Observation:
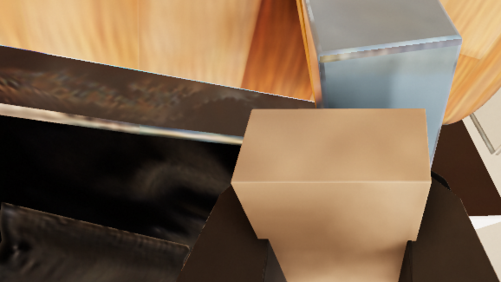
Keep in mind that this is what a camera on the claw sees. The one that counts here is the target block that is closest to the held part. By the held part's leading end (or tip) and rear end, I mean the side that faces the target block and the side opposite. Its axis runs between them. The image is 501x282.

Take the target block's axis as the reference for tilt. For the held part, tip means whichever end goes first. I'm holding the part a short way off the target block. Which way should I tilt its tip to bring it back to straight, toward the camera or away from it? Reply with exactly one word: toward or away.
toward
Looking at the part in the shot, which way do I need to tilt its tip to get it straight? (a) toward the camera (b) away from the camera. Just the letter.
a
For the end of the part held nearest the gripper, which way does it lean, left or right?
left
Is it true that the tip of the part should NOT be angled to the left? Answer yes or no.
no
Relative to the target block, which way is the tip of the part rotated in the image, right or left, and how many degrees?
Right, 12 degrees
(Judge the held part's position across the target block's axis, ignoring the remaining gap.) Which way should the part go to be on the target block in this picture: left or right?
right
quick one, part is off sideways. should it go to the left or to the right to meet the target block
to the right
